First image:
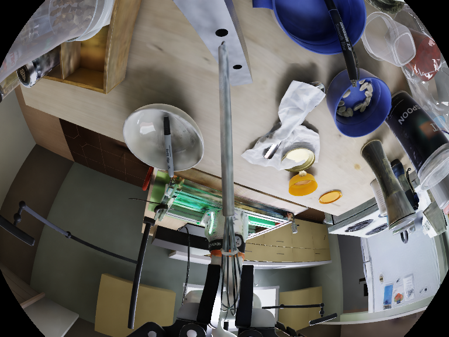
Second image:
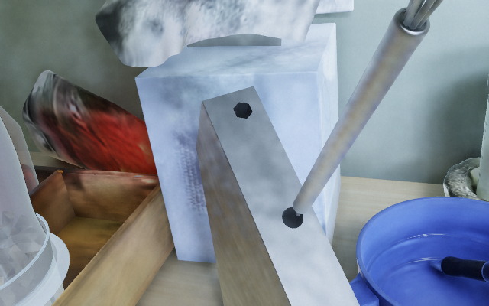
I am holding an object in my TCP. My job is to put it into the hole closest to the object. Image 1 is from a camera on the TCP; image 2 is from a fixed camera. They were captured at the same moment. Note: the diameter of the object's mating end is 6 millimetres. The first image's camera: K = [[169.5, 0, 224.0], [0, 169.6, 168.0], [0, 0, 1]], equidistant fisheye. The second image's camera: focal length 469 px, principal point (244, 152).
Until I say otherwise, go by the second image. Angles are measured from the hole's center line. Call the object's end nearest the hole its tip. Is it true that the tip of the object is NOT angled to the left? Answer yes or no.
yes
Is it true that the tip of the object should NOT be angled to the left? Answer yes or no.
no
